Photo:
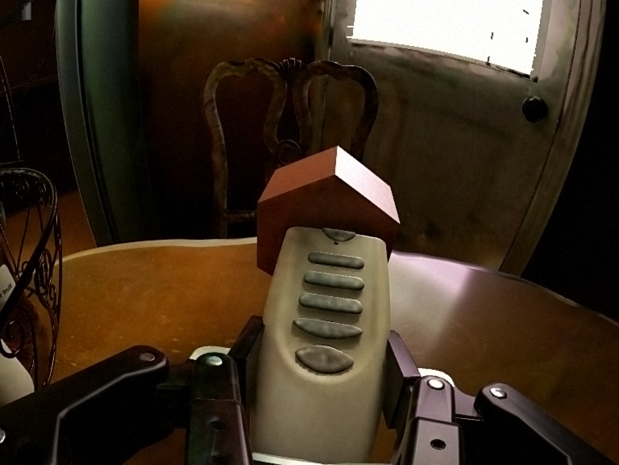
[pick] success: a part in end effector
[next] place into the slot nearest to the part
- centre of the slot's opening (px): (323, 247)
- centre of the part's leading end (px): (335, 242)
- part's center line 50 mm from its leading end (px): (324, 338)
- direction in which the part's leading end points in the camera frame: [0.13, -0.74, 0.66]
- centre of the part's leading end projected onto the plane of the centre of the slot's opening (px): (336, 231)
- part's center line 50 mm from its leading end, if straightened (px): (329, 320)
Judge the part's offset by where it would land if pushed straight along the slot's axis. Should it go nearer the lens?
No
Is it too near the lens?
Yes
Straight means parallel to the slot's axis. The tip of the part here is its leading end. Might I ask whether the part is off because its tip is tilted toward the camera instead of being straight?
Yes
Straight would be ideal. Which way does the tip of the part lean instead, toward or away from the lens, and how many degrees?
Toward the lens, 15.1°
